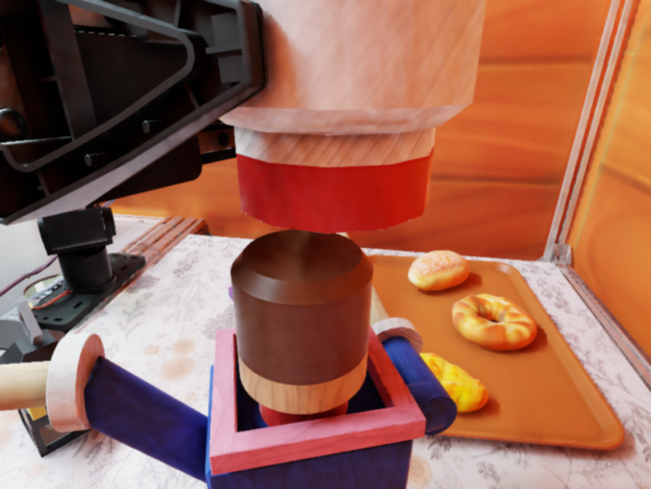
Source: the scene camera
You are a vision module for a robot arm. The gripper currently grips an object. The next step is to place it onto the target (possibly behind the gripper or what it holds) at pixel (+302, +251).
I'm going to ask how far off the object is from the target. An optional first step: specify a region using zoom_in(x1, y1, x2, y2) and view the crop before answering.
zoom_in(170, 0, 560, 390)
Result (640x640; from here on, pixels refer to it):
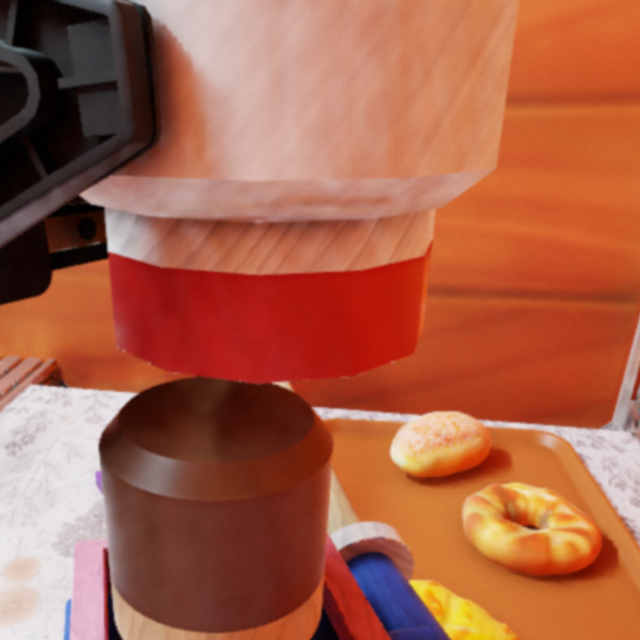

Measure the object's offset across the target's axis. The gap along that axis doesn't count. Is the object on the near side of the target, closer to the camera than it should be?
No

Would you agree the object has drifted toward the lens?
No

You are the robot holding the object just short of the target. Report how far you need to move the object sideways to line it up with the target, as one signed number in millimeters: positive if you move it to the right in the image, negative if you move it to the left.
-9.5 mm

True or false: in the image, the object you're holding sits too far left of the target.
False

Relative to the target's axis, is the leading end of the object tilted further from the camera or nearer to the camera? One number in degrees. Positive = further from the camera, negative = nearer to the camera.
-1

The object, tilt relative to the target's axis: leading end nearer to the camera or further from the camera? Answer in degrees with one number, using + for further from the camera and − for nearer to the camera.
-1

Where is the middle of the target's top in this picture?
(216, 413)

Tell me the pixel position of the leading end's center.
(267, 325)

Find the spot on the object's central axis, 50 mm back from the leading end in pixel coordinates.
(269, 22)

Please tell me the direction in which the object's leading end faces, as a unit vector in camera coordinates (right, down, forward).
[0.00, 0.92, 0.40]

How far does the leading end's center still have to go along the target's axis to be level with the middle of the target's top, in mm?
17.3 mm

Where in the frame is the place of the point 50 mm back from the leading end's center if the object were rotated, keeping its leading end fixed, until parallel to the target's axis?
(274, 22)

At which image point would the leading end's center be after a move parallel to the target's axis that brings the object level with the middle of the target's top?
(265, 408)
